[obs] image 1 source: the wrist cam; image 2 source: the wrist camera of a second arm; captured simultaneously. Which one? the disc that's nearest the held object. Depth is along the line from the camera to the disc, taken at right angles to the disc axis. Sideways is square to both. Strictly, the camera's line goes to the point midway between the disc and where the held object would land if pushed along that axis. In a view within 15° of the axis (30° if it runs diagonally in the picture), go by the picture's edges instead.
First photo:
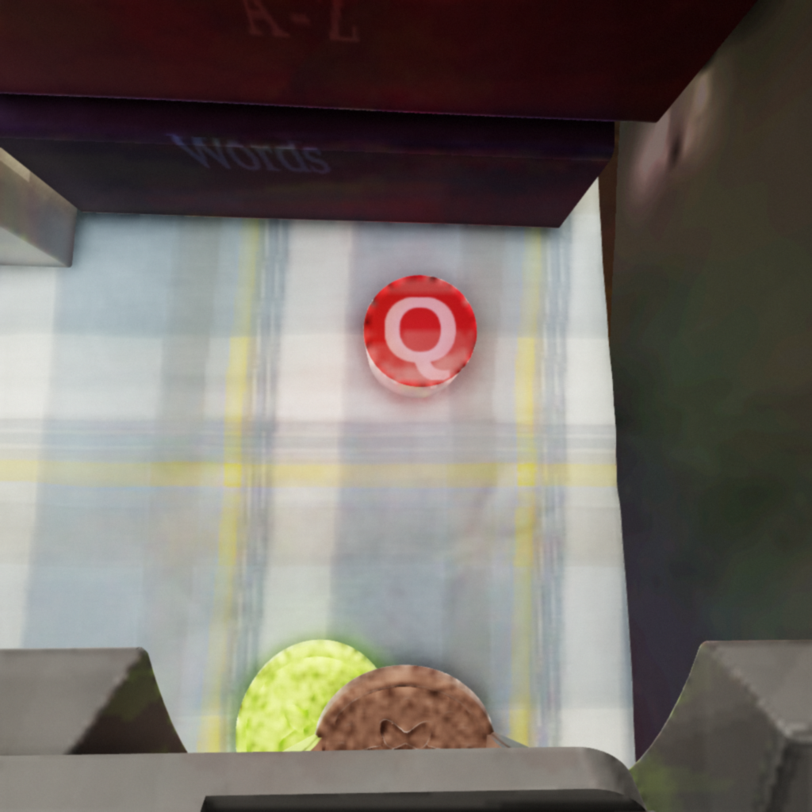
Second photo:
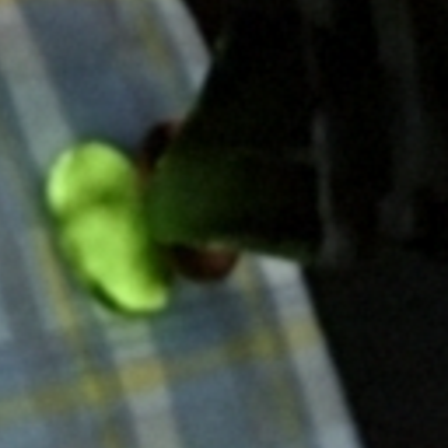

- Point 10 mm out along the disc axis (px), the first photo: (307, 753)
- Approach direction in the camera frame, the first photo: [-0.03, 0.09, 1.00]
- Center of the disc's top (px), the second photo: (120, 225)
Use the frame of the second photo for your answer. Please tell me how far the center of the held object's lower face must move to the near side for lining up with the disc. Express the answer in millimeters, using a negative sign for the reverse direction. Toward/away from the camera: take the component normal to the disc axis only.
25
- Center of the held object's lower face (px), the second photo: (185, 202)
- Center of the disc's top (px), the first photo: (313, 733)
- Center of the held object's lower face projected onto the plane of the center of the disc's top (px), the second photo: (169, 211)
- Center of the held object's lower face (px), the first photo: (404, 739)
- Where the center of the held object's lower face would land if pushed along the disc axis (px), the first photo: (403, 726)
